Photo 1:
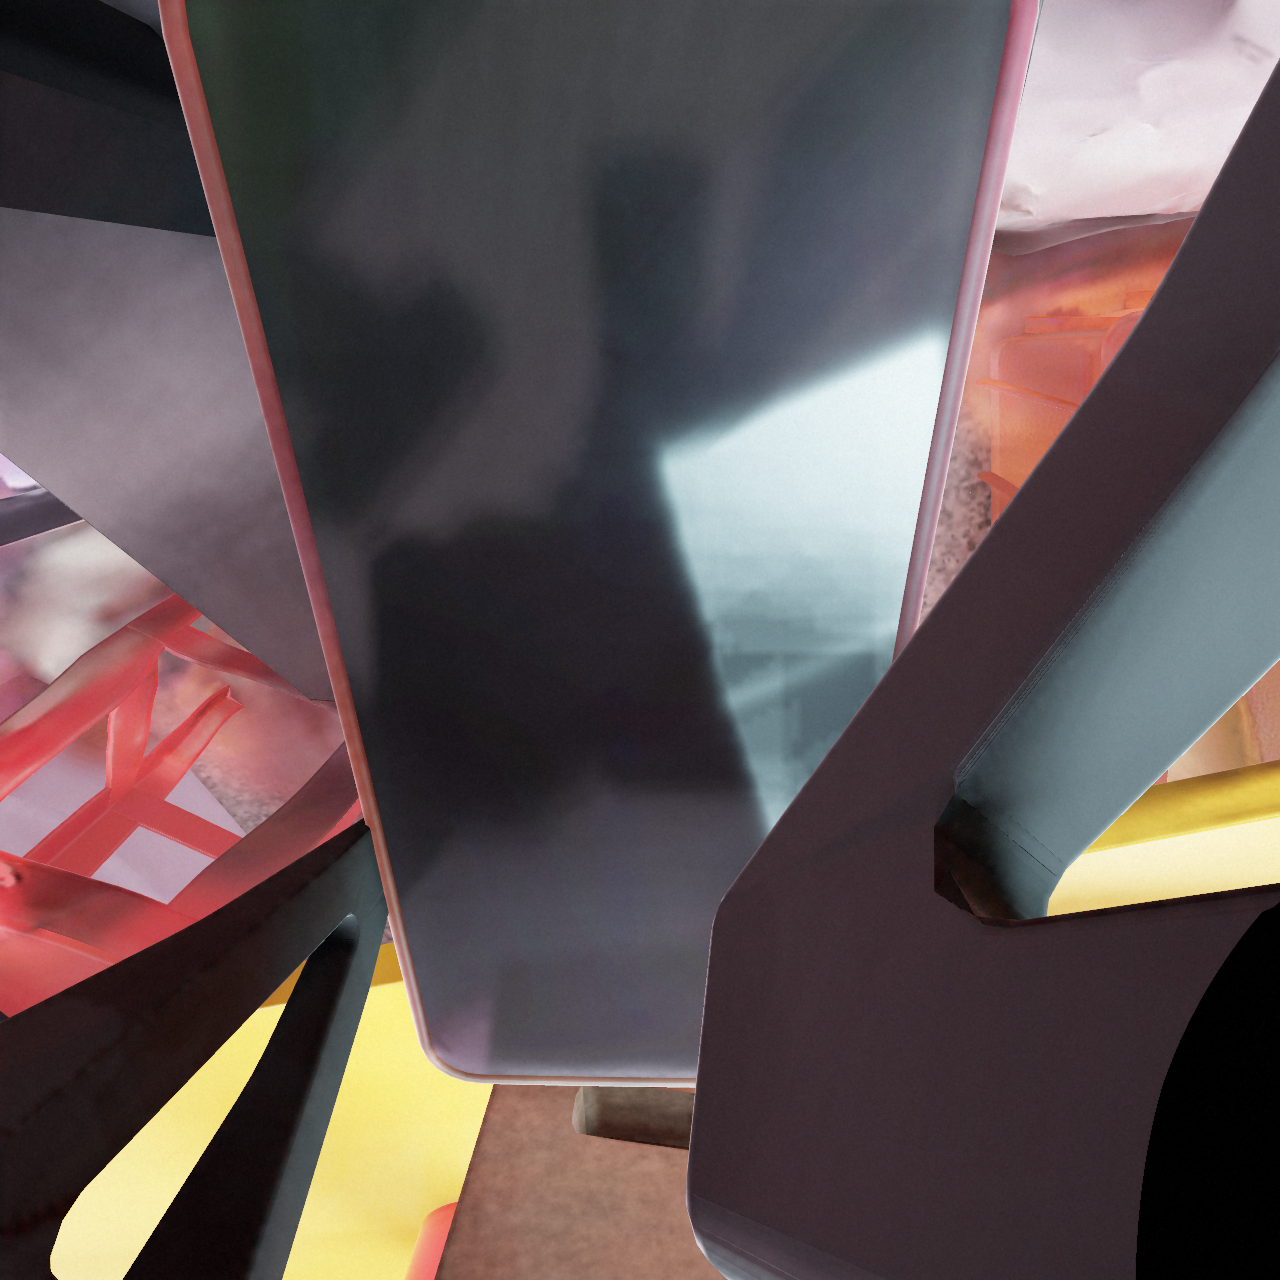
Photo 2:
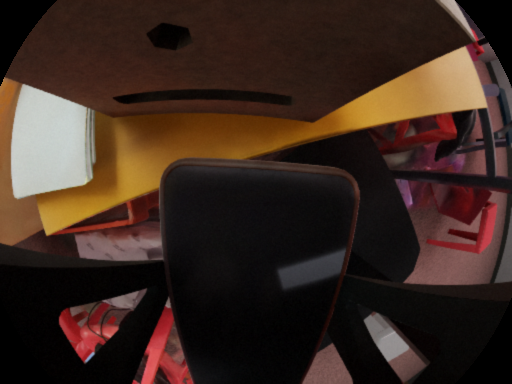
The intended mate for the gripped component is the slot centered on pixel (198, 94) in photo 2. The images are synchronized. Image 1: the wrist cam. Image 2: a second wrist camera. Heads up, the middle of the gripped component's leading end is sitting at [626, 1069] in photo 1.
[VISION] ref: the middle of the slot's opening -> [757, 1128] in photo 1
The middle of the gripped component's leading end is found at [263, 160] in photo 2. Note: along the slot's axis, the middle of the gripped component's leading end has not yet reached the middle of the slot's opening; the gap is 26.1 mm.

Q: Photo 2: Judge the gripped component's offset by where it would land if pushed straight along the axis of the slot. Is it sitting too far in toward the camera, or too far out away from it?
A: Too far in toward the camera
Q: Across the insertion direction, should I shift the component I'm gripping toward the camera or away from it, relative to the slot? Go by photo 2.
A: I should shift it away from the camera.
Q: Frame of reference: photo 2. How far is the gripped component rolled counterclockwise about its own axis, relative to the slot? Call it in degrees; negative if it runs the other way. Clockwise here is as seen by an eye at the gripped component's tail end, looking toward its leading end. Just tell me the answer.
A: 6
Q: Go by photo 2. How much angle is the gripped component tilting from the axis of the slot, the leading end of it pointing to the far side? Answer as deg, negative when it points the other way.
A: -1
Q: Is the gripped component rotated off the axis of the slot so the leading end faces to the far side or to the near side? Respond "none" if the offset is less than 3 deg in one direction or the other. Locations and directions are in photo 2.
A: none
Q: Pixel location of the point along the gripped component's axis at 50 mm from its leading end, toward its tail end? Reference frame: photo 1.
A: [622, 878]
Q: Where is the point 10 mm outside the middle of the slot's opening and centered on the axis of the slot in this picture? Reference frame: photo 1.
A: [760, 1101]
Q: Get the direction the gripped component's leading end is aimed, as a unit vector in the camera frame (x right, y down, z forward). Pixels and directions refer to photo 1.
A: [0.01, 0.90, 0.43]
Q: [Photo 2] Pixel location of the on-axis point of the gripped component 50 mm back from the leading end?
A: [254, 283]
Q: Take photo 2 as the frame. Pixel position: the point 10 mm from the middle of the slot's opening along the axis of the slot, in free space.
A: [195, 117]
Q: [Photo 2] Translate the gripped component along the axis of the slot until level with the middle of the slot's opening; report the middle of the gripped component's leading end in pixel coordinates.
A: [267, 92]
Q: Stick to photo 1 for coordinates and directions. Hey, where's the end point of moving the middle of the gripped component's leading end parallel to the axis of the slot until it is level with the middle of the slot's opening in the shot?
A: [629, 1144]
